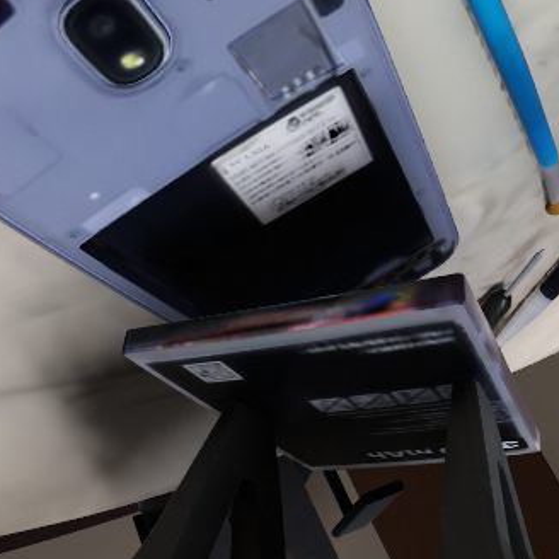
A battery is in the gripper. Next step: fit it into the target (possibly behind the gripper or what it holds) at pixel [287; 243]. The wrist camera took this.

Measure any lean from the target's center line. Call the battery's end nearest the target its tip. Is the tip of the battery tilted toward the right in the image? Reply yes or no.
yes
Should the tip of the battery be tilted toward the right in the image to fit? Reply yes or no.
no
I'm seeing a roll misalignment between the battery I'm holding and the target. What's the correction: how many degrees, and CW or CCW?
3° CW
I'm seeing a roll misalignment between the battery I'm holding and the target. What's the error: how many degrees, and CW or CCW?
3° CCW
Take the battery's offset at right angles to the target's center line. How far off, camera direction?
1.9 mm too close to the camera.
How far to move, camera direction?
1.9 mm away from the camera.
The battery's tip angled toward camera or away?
away
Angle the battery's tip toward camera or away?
toward
